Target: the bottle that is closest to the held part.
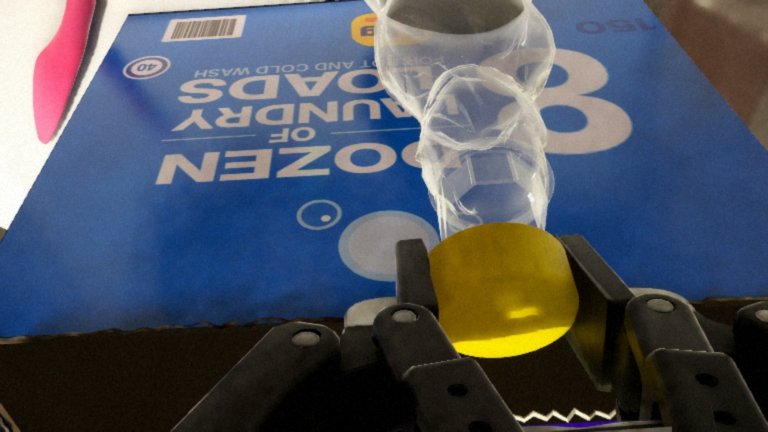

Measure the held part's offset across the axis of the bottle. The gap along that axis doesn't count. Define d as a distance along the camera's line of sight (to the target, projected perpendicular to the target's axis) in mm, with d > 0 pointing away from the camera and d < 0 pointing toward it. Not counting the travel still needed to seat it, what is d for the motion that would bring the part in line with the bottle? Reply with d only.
3.8

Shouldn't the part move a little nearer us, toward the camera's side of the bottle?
No

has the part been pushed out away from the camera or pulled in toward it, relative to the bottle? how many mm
pulled in toward the camera, 3.8 mm

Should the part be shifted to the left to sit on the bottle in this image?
No

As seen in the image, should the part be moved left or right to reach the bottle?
Right

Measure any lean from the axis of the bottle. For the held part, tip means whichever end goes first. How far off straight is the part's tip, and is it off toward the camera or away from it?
7°, toward the camera

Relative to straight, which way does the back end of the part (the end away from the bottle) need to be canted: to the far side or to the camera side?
Camera side

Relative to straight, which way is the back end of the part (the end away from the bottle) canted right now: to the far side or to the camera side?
Far side
